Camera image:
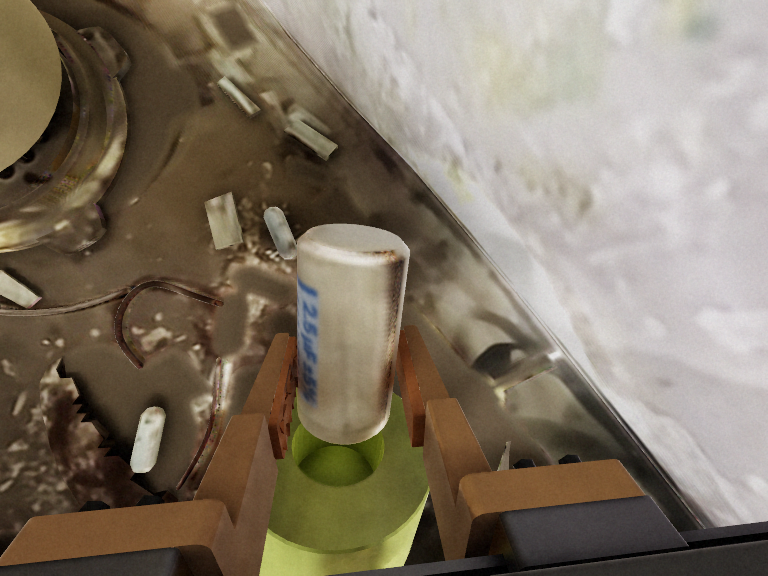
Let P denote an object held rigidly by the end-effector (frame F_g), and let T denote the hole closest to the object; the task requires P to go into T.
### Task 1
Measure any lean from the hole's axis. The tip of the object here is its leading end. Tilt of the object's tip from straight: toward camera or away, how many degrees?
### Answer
Toward, 3.2°
